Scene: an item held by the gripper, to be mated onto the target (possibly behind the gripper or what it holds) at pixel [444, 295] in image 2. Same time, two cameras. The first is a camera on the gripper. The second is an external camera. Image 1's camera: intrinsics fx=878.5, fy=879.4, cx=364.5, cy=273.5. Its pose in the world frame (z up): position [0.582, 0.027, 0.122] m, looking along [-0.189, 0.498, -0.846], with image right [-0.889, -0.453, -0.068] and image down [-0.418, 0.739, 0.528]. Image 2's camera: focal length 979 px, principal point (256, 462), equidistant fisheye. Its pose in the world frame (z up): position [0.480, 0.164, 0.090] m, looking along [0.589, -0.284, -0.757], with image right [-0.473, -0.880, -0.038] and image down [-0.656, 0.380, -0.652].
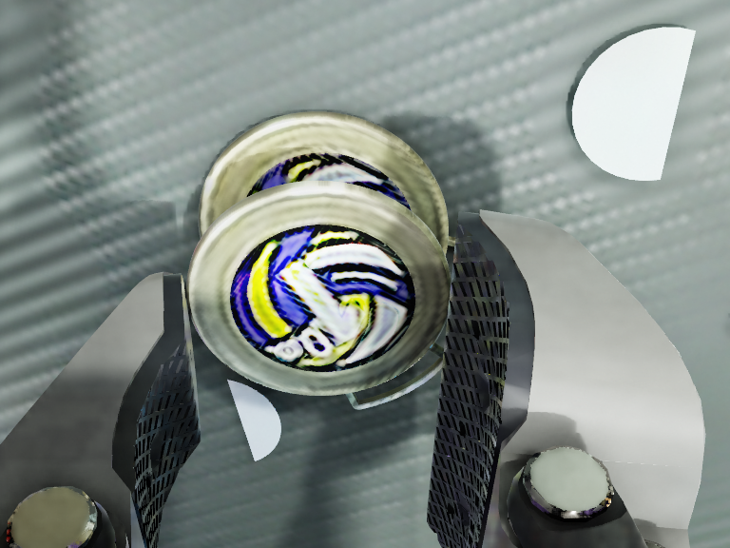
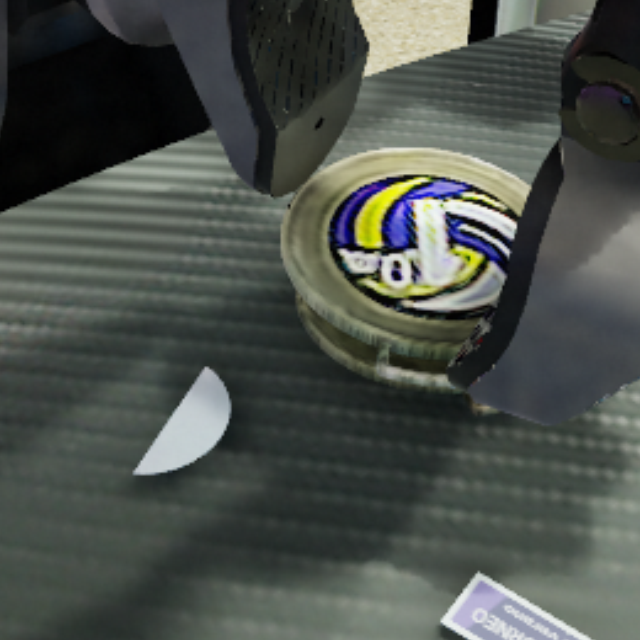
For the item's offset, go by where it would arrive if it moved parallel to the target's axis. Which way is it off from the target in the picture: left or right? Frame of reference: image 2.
Left
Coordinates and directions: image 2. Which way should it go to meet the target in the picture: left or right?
Right
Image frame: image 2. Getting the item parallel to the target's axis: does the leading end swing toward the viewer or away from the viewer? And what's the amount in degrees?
Toward, 6 degrees
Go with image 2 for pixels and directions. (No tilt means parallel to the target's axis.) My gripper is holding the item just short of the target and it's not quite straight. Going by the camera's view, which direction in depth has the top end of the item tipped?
Toward the camera
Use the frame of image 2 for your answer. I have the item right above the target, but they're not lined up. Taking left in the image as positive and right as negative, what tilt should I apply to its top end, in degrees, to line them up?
3°
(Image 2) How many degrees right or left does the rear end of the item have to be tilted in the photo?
3° left.
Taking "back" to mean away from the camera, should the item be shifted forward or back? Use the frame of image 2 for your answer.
back
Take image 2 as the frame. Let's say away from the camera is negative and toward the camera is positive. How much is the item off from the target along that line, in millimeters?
+4.9 mm
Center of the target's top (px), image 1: (334, 240)
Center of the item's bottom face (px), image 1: (328, 302)
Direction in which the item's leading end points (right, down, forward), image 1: [-0.03, -0.59, 0.81]
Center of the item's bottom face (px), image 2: (432, 259)
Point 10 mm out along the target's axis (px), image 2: (451, 237)
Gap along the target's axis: 0.96 cm
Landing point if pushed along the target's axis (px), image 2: (426, 315)
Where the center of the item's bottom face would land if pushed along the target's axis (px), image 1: (334, 269)
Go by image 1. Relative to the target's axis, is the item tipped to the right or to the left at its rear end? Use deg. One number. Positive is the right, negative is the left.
6
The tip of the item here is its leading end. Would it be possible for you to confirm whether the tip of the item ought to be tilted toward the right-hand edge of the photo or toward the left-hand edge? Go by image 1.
It ought to be tilted toward the right-hand edge.
